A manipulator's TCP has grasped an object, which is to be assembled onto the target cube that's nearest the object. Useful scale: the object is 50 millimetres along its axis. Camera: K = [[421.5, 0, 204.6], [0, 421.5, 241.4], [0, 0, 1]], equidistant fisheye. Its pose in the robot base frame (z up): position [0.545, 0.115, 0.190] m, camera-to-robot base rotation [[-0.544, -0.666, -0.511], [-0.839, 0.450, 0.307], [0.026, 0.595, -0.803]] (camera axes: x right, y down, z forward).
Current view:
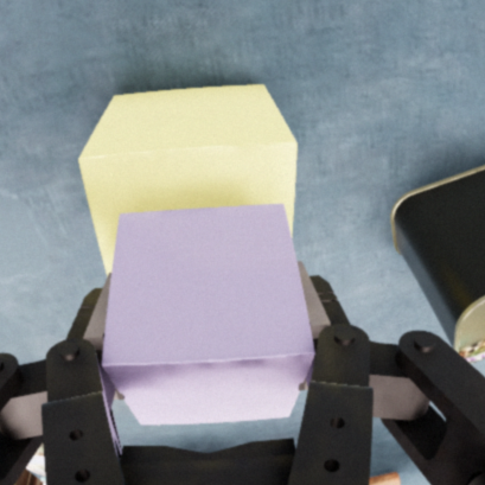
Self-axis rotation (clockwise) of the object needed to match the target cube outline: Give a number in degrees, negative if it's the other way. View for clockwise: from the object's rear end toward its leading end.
-0.2
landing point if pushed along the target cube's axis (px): (205, 246)
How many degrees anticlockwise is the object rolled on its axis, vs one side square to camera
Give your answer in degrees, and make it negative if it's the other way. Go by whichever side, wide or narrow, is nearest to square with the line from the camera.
1.3
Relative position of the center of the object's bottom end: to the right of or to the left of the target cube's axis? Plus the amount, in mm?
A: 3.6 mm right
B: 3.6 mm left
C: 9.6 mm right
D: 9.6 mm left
A
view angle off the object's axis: 51.5 degrees
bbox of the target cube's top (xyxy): [76, 141, 298, 313]
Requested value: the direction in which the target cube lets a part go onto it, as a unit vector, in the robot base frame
[0.00, 0.00, -1.00]
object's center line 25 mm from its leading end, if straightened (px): (207, 311)
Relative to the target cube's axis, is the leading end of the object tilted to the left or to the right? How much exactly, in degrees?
0.4 degrees left
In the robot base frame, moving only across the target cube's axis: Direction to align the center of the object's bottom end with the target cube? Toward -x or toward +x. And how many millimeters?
4.4 mm +x
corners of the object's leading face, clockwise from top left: (119, 212), (284, 202), (272, 294), (145, 302)
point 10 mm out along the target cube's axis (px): (194, 257)
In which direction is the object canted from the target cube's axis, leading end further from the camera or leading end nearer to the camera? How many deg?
12.6 degrees nearer
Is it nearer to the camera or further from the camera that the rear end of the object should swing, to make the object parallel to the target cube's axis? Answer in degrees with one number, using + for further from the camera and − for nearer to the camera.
-12.6
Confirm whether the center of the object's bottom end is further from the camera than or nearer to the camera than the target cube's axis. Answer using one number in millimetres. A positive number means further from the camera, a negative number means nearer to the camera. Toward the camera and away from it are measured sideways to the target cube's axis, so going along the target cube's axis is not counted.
3.0
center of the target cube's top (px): (194, 239)
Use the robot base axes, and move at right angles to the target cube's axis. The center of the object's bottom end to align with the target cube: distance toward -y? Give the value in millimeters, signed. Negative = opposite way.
-1.4
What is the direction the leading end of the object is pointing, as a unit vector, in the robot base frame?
[0.19, -0.11, -0.98]
